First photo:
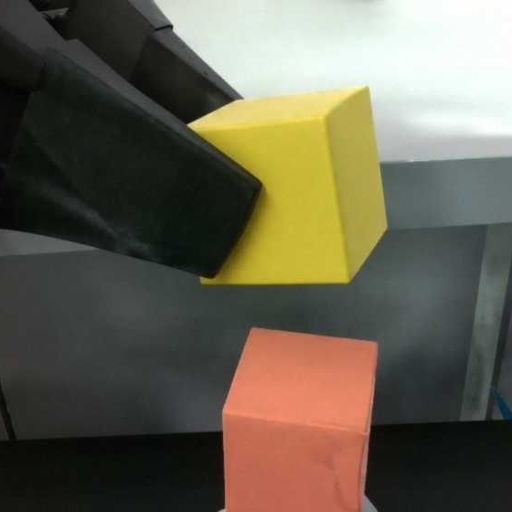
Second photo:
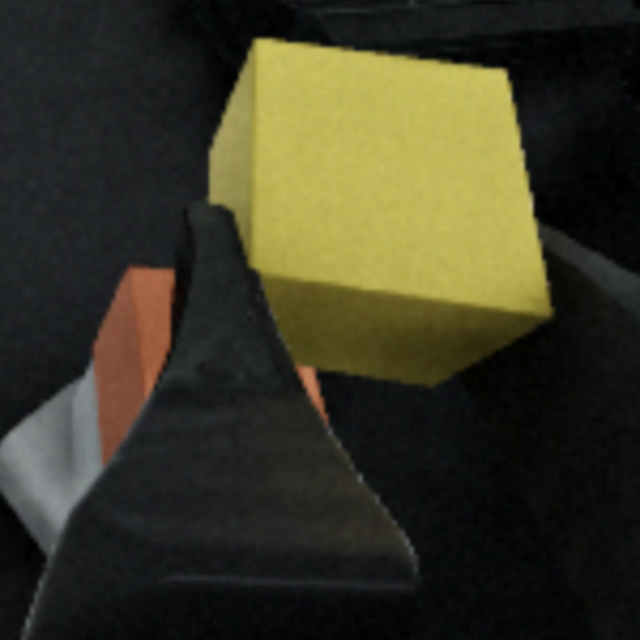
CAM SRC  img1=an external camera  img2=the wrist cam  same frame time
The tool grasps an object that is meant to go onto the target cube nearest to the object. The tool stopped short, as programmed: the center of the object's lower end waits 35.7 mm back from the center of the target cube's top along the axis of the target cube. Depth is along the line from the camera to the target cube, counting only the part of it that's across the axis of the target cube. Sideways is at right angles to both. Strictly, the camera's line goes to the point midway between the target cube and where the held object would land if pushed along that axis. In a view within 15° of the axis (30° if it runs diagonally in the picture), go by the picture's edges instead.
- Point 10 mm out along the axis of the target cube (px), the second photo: (243, 325)
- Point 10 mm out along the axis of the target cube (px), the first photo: (305, 342)
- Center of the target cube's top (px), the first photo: (304, 373)
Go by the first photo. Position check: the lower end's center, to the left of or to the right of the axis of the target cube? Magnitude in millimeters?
2.4 mm left
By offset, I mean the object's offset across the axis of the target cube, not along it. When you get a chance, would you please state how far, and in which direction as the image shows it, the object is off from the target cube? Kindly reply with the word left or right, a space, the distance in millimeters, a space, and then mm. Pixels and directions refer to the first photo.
left 2.4 mm
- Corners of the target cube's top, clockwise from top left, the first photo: (250, 325), (378, 340), (369, 431), (220, 411)
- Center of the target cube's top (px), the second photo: (226, 351)
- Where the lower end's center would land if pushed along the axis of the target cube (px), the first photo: (295, 378)
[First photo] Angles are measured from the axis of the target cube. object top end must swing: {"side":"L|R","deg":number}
{"side":"R","deg":10}
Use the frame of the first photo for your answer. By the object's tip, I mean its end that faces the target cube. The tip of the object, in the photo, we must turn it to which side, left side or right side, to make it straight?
left
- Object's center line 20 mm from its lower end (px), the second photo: (351, 209)
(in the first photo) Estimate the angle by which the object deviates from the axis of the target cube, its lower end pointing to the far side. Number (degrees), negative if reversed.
-12
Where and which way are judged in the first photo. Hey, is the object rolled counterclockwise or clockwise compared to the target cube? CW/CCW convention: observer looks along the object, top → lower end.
Clockwise
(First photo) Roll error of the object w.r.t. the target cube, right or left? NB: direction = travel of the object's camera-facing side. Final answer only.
Left
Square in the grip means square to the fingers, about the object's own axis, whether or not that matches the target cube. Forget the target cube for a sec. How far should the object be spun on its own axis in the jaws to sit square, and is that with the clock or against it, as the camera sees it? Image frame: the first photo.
7 degrees against the clock
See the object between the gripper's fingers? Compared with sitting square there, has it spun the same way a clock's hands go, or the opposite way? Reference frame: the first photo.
It has spun the same way as a clock's hands, by 7°.
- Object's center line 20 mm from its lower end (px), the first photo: (285, 172)
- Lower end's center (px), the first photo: (298, 256)
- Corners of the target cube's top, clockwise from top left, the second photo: (127, 264), (288, 274), (338, 449), (150, 444)
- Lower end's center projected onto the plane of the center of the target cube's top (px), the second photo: (238, 362)
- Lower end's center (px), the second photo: (312, 260)
